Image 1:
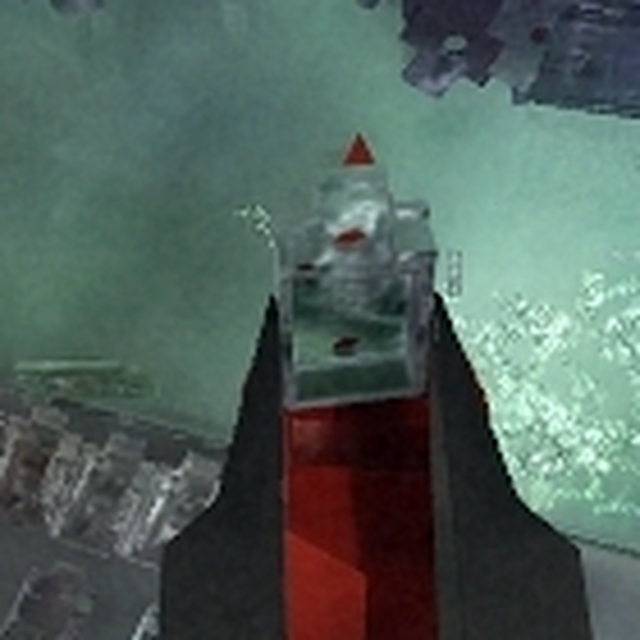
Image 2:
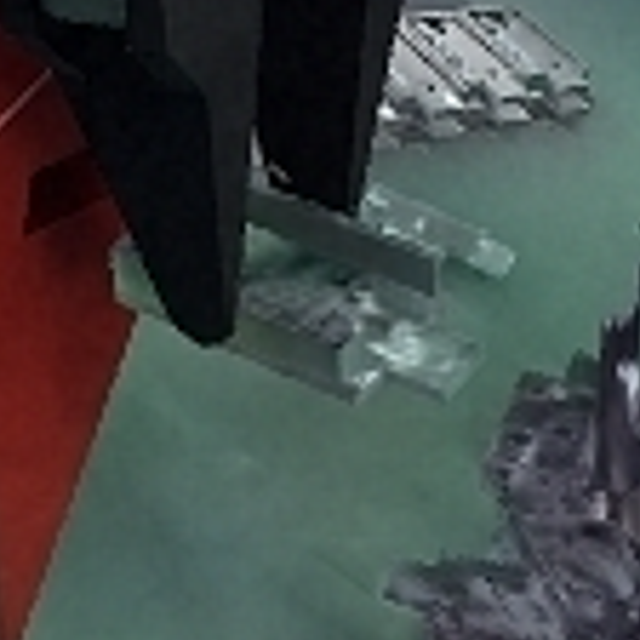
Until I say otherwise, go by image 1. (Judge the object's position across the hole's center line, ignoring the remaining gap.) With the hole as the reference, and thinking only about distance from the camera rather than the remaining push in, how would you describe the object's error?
Further from the camera than the target
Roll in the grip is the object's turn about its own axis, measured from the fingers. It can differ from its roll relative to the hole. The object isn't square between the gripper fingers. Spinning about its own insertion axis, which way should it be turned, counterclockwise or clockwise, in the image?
clockwise
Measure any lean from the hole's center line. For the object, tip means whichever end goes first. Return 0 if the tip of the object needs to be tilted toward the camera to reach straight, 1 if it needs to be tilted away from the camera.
0
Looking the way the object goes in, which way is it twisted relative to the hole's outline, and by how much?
Counterclockwise, 10°
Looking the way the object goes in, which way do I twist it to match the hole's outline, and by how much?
Clockwise, 10°
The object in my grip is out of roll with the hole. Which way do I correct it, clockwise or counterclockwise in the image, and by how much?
Clockwise, by 10°.
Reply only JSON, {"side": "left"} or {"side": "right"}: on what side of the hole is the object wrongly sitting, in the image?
{"side": "left"}
